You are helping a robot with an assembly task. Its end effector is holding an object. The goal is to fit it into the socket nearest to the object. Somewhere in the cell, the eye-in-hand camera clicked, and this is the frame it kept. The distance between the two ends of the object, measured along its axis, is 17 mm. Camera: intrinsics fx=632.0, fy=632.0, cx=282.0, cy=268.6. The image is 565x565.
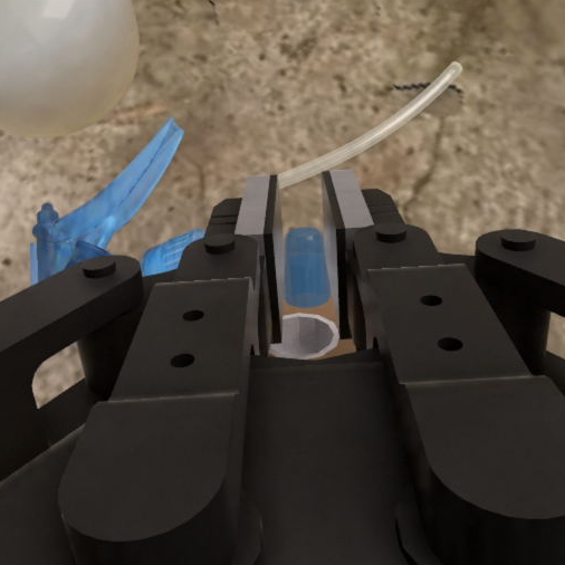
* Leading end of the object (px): (307, 298)
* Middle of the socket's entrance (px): (299, 335)
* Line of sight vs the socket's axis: 55 deg
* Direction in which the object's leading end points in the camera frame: [0.07, 0.93, 0.36]
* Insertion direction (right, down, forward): [0.05, 0.87, 0.49]
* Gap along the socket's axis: 12.0 mm
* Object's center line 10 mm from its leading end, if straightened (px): (305, 262)
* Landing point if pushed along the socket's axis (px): (308, 339)
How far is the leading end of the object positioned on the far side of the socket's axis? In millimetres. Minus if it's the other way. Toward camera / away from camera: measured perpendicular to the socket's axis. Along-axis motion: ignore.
-1.9
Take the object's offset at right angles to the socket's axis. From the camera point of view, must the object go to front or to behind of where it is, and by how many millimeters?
To behind, 1.9 mm
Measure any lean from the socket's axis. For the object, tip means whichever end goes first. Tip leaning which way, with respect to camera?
Toward the camera.
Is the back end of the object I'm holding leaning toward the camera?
No.
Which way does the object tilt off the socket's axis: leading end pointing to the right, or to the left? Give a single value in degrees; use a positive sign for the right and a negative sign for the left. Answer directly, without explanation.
1
